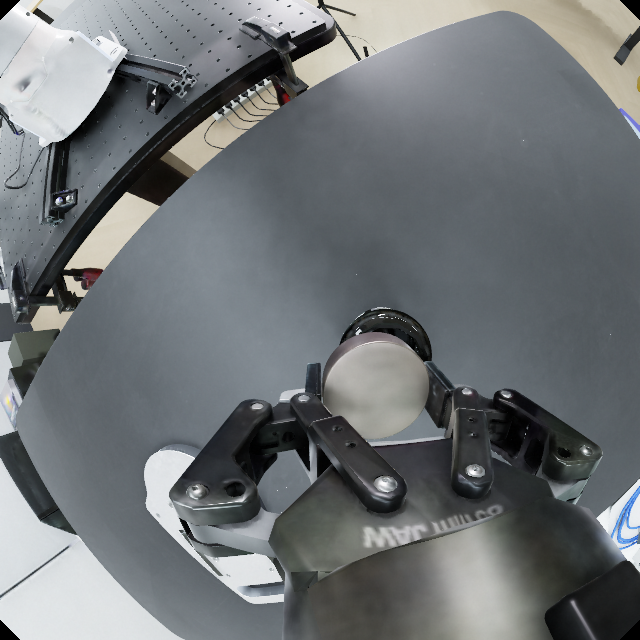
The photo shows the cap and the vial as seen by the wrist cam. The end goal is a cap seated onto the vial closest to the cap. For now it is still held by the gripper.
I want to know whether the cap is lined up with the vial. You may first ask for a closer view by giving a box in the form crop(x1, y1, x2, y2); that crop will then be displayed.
crop(290, 270, 480, 460)
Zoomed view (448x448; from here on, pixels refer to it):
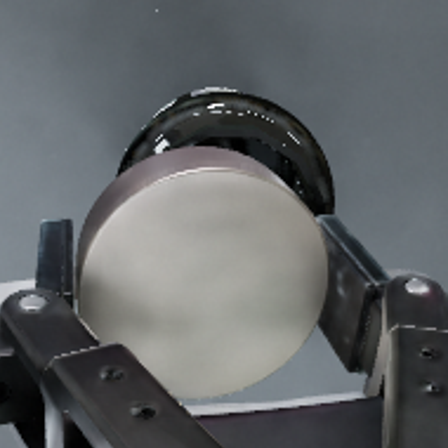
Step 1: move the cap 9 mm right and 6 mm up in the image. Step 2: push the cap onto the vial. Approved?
No. Tilt the cap's tail end 10° left and 9° up in the image, pivoting on its leading end. Then make that move, and slide it straight on.
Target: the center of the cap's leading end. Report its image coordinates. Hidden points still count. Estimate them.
[193, 259]
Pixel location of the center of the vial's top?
[229, 225]
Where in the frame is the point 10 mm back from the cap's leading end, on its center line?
[201, 277]
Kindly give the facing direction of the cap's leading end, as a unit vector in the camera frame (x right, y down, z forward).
[-0.01, -0.21, 0.98]
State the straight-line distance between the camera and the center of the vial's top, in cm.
17.5 cm
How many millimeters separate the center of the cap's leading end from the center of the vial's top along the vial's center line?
Hard to tell when looking along the axis: roughly 3 to 22 mm. A look from the side would help.
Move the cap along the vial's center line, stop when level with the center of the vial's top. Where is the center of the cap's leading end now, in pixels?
[193, 249]
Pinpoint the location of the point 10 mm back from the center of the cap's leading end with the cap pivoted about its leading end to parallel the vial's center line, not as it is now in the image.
[193, 270]
